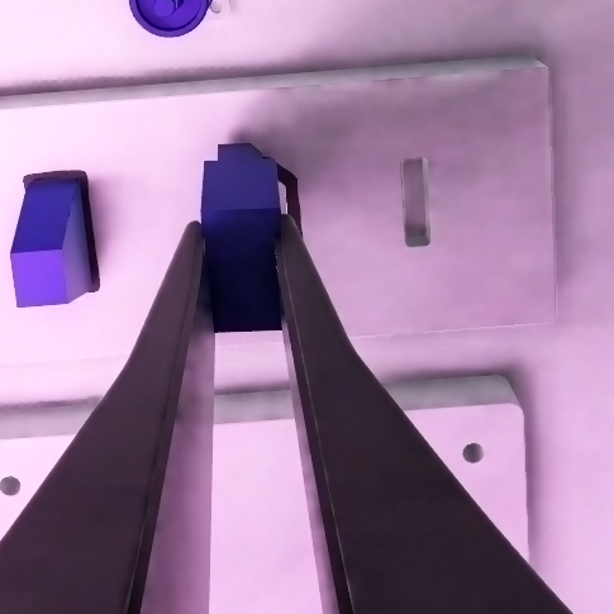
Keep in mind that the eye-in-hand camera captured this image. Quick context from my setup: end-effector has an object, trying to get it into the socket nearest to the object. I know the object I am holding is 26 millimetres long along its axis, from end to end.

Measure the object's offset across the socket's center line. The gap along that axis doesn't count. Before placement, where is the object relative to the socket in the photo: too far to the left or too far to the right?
It's too far to the left.
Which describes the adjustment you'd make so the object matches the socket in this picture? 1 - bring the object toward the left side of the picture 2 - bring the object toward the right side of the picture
2
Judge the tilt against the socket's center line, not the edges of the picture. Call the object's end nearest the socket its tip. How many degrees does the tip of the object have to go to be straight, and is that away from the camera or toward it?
6°, away from the camera
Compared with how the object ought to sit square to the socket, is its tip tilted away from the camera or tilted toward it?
Toward it
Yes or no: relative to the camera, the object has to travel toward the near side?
No
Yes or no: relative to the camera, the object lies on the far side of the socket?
No
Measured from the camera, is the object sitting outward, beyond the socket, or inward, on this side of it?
Inward
